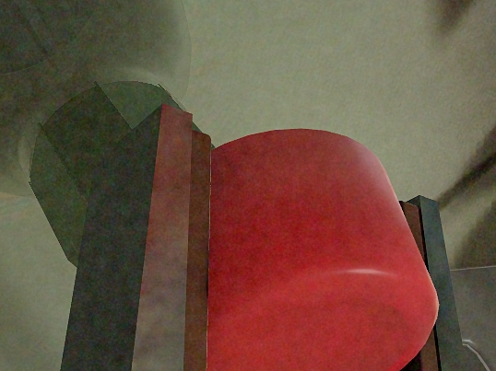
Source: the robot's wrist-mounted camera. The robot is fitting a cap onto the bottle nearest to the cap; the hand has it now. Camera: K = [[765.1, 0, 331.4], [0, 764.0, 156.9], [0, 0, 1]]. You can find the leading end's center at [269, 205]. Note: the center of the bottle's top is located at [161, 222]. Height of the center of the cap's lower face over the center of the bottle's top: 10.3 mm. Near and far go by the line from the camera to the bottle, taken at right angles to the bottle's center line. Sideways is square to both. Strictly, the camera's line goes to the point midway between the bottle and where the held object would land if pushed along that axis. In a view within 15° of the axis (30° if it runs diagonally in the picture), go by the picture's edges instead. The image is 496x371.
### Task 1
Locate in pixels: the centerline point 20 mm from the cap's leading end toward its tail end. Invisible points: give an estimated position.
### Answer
[305, 336]

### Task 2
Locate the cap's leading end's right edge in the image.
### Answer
[377, 159]

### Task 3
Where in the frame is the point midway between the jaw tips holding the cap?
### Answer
[279, 190]

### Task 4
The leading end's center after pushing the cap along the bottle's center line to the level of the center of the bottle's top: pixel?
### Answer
[234, 165]

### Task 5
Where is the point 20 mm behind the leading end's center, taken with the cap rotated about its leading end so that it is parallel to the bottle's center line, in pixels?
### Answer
[354, 299]

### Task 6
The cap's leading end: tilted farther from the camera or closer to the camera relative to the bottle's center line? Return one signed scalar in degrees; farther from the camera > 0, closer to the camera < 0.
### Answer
-3.9

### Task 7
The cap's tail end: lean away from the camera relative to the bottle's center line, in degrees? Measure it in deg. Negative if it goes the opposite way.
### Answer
3.9

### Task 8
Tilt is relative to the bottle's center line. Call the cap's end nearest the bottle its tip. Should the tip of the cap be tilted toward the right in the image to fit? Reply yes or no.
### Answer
no

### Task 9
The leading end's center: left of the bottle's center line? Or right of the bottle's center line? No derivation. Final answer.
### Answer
right

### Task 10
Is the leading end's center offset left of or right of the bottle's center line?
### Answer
right
